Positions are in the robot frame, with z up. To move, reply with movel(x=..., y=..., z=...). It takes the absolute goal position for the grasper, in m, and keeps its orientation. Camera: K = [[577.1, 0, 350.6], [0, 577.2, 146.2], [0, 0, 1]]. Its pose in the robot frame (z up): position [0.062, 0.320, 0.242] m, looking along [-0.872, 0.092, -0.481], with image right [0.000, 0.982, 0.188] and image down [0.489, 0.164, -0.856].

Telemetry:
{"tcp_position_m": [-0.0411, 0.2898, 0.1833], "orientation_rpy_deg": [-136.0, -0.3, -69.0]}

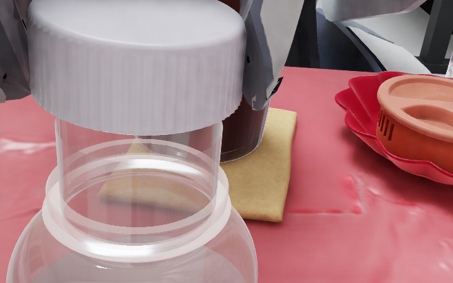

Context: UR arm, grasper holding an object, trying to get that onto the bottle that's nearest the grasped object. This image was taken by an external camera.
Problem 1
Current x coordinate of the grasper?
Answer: -0.0411 m

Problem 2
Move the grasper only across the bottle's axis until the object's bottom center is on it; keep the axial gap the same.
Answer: movel(x=-0.0449, y=0.2889, z=0.1833)

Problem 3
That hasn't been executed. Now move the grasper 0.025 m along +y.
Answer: movel(x=-0.0411, y=0.3148, z=0.1833)
